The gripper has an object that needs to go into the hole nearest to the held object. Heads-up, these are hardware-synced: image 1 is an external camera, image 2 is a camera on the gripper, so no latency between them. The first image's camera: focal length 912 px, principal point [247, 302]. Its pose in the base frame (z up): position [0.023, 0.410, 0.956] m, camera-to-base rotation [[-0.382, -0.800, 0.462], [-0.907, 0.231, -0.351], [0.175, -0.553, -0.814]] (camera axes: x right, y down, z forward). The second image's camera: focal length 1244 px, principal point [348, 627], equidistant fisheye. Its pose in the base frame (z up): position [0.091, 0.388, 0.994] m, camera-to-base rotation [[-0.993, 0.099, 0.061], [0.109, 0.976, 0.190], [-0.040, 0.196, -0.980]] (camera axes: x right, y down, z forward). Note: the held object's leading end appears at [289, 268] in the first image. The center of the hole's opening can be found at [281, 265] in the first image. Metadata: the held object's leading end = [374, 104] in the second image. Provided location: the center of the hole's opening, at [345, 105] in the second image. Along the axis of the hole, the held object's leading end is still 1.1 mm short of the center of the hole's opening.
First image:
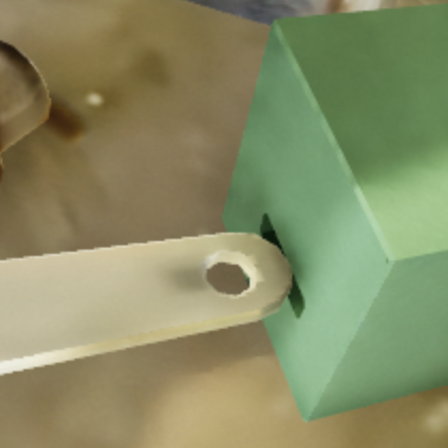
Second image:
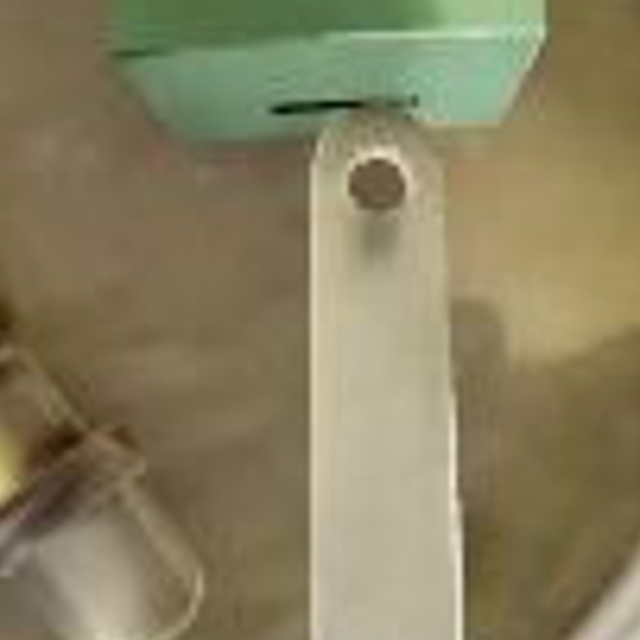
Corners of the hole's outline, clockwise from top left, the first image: [265, 209], [306, 303], [298, 321], [259, 229]
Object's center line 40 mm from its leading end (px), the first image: [25, 311]
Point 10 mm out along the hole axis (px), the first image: [222, 276]
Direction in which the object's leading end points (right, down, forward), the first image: [0.94, -0.16, 0.31]
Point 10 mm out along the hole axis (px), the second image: [349, 183]
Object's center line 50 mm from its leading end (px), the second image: [385, 520]
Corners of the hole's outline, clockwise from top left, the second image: [267, 105], [421, 96], [419, 106], [271, 114]
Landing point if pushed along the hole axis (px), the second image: [374, 95]
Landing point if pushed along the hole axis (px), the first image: [295, 267]
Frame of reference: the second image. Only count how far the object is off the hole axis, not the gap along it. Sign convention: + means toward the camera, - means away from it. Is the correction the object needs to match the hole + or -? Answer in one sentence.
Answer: The correction is -.
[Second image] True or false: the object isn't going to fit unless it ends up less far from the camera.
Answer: False
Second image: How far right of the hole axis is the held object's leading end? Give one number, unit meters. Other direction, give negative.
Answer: 0.0035
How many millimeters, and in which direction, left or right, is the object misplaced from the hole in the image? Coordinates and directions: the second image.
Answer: 3.5 mm, right
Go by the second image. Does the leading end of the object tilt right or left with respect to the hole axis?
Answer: Right
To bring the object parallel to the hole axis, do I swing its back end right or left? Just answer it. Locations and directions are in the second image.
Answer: Right
